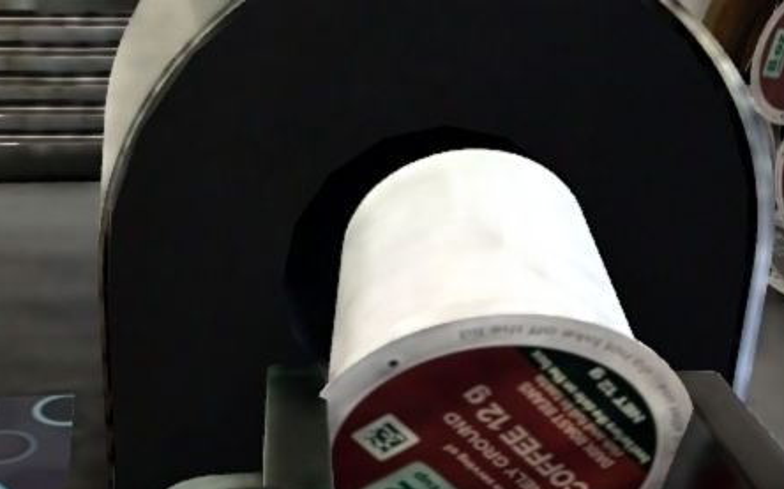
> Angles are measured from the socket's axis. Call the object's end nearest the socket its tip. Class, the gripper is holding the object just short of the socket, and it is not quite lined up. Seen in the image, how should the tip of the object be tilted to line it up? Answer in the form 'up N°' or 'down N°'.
down 19°
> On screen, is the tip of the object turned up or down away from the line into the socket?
up
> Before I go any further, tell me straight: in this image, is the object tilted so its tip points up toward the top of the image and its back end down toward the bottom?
Yes
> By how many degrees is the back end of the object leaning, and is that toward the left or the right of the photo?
7°, toward the left.
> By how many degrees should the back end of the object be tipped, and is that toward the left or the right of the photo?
7°, toward the right.
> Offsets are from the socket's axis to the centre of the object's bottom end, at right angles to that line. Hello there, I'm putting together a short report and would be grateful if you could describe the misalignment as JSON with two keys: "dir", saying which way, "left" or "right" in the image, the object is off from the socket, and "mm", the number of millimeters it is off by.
{"dir": "left", "mm": 4.2}
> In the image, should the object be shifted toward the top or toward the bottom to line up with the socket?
Toward the bottom
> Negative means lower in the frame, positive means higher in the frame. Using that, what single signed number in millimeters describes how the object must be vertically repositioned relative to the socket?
-19.2 mm
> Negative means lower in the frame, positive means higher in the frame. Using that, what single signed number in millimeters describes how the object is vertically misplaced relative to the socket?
+19.2 mm
